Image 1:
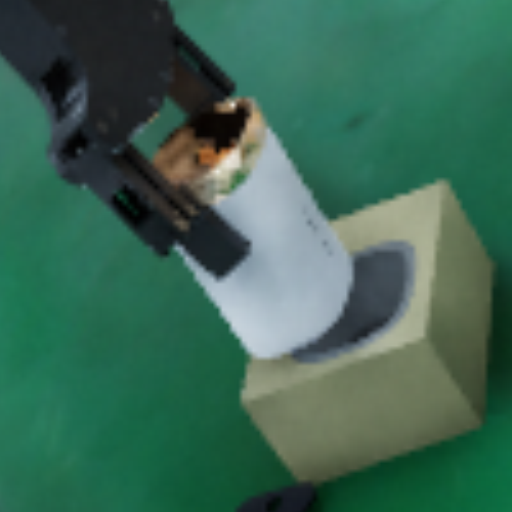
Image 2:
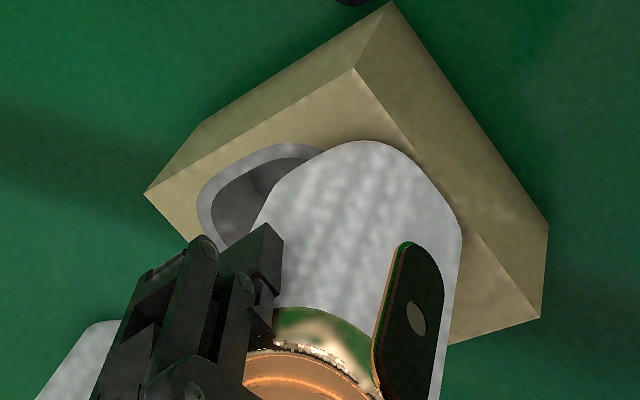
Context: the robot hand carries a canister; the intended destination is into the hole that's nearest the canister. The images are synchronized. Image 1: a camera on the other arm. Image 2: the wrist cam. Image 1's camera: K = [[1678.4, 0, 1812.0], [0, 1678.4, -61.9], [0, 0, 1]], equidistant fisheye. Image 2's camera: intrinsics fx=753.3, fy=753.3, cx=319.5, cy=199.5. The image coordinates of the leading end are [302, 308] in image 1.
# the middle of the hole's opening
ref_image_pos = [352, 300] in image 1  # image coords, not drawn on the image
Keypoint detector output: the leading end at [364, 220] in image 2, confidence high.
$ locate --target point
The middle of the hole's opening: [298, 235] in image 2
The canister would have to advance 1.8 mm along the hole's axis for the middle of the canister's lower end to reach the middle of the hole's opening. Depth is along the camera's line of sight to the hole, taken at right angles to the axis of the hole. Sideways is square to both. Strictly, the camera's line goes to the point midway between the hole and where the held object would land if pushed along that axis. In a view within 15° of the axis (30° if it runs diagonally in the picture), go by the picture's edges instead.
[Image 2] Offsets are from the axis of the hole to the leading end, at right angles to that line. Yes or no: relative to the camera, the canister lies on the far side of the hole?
No
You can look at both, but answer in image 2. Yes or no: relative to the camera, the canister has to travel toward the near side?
No
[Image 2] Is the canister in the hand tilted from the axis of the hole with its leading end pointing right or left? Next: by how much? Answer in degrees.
2° left
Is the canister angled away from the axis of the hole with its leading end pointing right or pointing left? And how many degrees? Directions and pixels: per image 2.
2° left
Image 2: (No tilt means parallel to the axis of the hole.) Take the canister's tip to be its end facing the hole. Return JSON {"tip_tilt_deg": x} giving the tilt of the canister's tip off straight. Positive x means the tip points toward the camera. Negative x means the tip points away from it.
{"tip_tilt_deg": -2}
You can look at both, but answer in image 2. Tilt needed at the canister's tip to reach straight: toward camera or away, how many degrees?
Toward, 2°
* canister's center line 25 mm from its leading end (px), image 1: [267, 255]
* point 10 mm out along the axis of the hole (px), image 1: [339, 279]
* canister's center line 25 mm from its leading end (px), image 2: [345, 279]
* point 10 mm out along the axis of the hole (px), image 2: [287, 256]
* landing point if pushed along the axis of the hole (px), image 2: [365, 216]
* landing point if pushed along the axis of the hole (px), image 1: [304, 311]
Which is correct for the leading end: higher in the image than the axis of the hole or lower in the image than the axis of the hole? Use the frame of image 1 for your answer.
lower
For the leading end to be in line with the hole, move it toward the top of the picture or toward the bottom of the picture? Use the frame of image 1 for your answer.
up
